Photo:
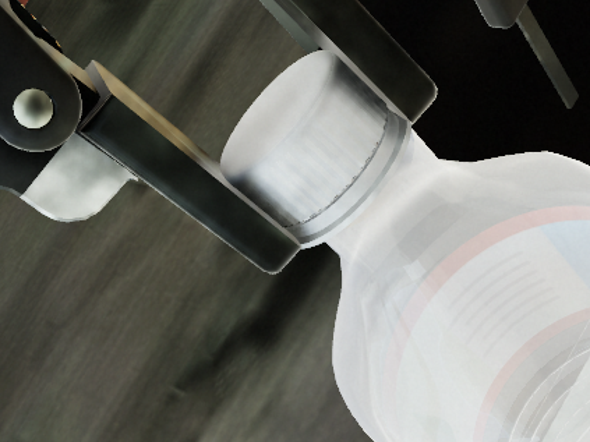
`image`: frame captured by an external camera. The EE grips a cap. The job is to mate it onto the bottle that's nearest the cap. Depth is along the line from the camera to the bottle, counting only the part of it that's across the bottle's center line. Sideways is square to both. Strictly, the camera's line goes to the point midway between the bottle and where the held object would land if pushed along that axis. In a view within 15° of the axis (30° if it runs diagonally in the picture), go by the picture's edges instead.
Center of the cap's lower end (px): (347, 180)
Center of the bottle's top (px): (393, 213)
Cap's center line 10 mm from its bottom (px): (302, 140)
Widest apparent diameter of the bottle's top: 144 px
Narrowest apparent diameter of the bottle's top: 92 px
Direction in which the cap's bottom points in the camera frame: [0.72, 0.55, 0.42]
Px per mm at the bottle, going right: 6.1
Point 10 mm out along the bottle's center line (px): (360, 179)
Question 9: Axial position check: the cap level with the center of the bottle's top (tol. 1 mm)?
No
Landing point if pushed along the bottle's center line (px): (387, 221)
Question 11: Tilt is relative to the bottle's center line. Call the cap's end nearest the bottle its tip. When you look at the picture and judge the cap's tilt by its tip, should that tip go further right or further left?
The tip should go further left.
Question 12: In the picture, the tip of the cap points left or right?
right
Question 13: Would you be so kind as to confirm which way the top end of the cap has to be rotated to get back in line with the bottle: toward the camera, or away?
Toward
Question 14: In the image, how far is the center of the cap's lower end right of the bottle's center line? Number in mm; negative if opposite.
-1.6
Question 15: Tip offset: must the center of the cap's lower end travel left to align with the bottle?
No
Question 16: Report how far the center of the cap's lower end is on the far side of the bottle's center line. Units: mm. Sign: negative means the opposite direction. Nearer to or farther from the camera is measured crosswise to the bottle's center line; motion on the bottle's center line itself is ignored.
-0.3
